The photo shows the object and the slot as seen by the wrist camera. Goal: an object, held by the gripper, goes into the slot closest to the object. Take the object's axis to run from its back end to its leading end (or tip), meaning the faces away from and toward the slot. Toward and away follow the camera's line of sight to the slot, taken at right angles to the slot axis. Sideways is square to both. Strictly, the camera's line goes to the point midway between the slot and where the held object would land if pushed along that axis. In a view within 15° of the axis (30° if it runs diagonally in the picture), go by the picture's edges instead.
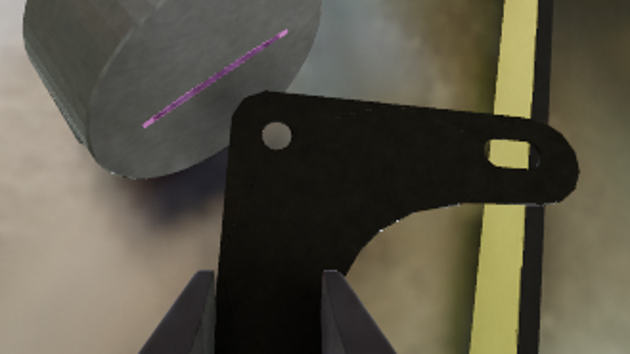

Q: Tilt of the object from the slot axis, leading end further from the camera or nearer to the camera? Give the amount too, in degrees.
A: 9° nearer

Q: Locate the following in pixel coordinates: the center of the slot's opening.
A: [219, 74]

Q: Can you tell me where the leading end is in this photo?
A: [243, 98]

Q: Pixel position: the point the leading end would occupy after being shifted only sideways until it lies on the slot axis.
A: [243, 100]

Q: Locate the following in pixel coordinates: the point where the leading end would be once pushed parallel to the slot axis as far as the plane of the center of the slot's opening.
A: [220, 73]
